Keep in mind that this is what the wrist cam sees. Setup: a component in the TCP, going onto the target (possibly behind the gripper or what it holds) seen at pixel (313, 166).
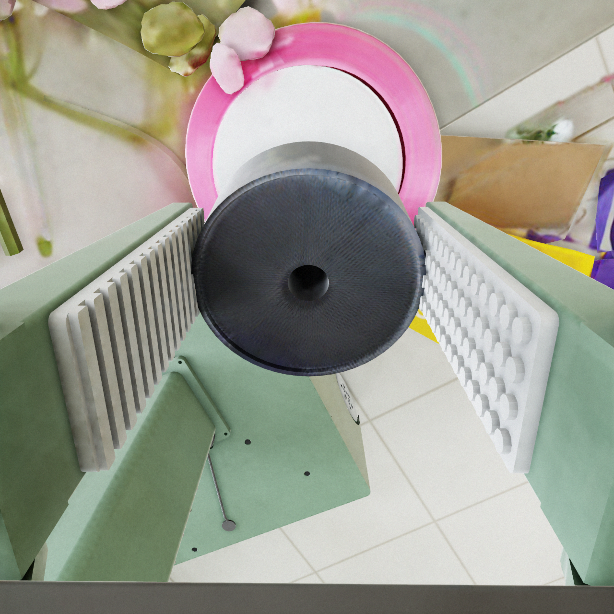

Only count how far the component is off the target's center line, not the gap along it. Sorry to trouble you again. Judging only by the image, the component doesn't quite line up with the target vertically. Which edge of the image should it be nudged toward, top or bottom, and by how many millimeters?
Top, 15.9 mm
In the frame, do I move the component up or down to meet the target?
up
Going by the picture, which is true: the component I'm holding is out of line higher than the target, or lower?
lower
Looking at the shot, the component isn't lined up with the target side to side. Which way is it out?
Left
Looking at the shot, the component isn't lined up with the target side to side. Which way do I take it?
Right
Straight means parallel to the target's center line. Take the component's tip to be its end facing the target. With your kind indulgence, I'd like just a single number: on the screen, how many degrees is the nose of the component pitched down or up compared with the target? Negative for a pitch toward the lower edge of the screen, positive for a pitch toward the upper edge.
+10°
